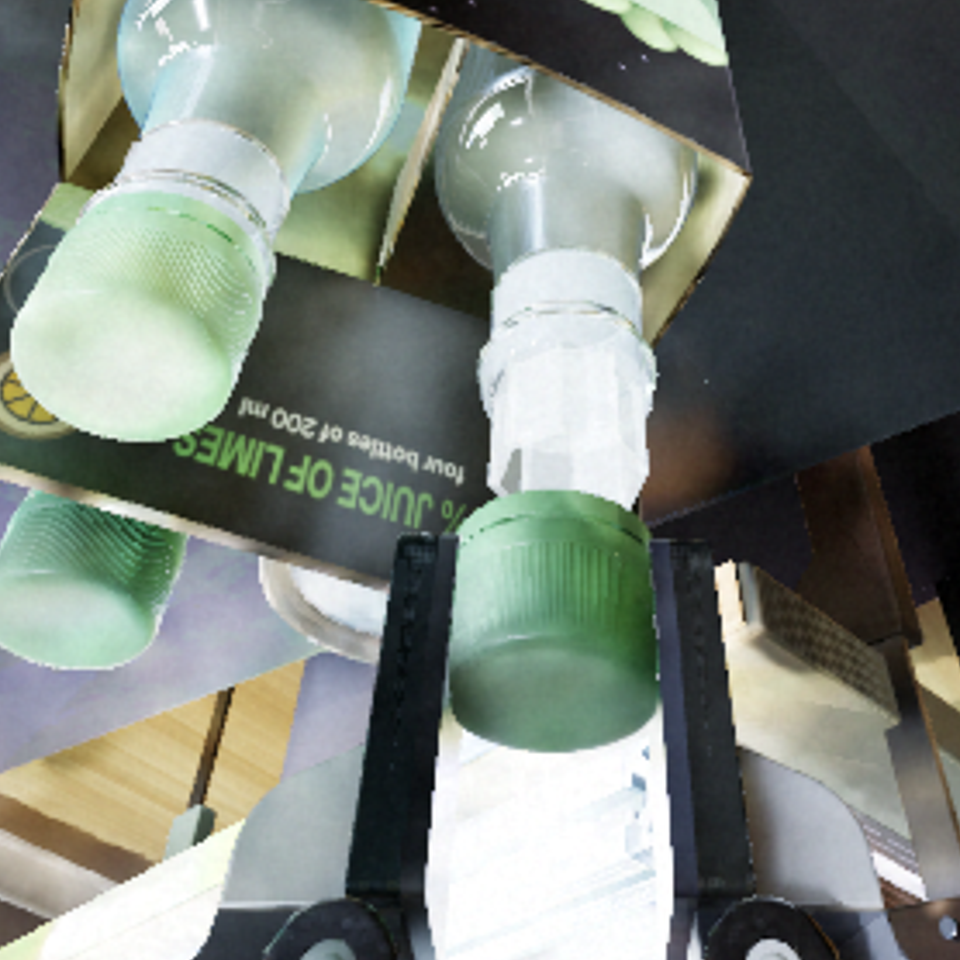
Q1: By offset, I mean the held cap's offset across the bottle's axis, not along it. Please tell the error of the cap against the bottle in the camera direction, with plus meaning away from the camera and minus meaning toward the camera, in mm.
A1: +3.2 mm
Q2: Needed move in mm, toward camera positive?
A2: 3.2 mm
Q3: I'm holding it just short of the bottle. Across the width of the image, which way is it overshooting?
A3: To the left.
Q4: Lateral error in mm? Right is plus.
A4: -1.8 mm
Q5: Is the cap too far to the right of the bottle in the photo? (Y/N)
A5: N
